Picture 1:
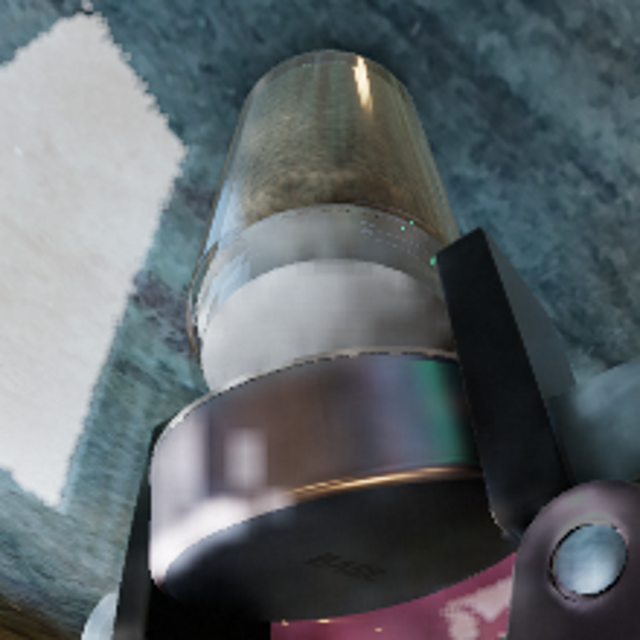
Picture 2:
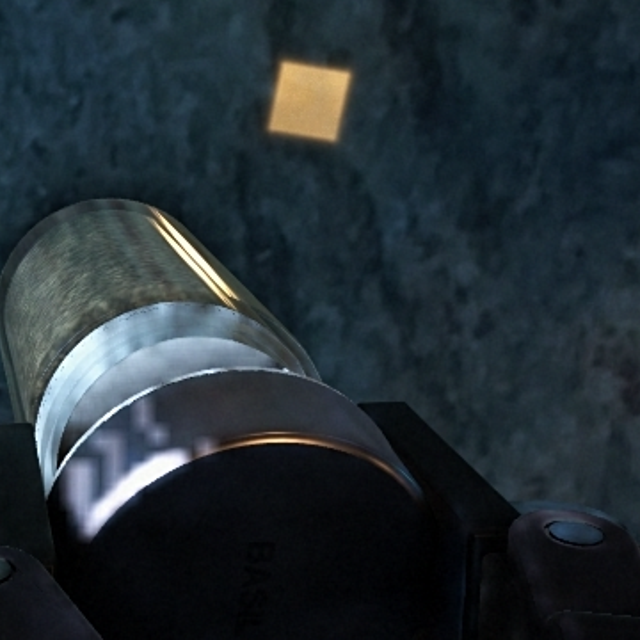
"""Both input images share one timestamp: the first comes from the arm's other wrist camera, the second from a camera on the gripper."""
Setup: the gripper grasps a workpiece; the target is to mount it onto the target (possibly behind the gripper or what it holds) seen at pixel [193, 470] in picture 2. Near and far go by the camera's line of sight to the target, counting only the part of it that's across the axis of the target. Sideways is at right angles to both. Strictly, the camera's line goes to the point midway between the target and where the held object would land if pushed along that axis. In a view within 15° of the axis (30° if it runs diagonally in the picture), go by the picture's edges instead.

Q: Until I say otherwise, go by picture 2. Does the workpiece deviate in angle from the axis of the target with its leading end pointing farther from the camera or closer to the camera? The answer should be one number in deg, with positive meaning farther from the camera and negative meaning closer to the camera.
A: -13
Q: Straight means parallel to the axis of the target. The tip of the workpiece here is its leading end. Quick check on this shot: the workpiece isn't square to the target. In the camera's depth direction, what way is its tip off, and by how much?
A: Toward the camera, 13°
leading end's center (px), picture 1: (338, 458)
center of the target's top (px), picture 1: (334, 374)
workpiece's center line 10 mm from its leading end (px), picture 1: (354, 533)
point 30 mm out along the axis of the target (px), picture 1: (336, 572)
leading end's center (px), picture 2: (218, 521)
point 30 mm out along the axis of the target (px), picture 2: (249, 580)
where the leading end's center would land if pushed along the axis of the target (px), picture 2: (194, 474)
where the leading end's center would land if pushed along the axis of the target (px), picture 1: (337, 376)
